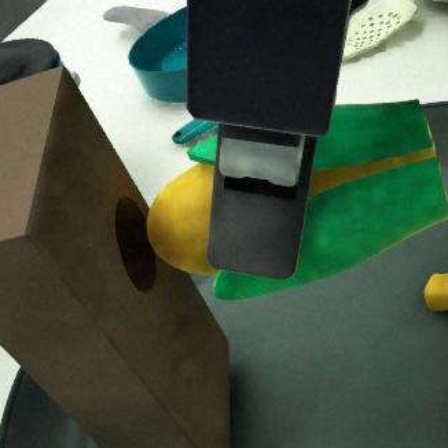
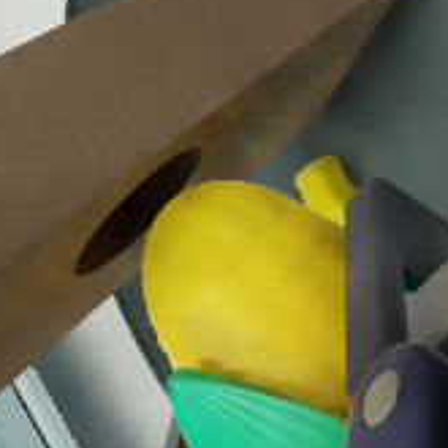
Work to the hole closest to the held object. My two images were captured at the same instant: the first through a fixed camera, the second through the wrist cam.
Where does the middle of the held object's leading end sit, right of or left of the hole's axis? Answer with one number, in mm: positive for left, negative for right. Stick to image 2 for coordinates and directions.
-3.4
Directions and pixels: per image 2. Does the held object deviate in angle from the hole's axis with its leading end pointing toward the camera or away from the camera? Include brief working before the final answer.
If it were straight, the held object would be seen about 78° from end-on
It's seen about 75° from end-on
Its tail end leans 78 - 75 = 3° toward the camera, so its leading end points away from the camera
=> away
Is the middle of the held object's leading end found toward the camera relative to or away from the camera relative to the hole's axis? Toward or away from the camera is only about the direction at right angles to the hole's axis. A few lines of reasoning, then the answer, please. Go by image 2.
Image 2: leading end at [168, 206], hole at [141, 211]
Image 1: leading end at [150, 237], hole at [136, 244]
Let g be the gap along the axis, d the offset away from image 2's camera, and s the offset to the right in image 2
s ≈ 3.4 mm
In image 2 it looks 2.6 mm out along the axis: 0.97 g + 0.22 d = 2.6
In image 1 it looks -1.0 mm across the axis (down is positive): 0.97 d + 0.24 s = -1.0
Solving: g = 3.1 mm, d = -1.9 mm
=> toward
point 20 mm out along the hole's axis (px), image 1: [205, 228]
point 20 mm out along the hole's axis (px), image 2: [229, 300]
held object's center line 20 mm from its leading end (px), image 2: [257, 297]
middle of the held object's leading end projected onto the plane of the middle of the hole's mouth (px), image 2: [155, 193]
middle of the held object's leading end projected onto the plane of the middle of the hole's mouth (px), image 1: [140, 240]
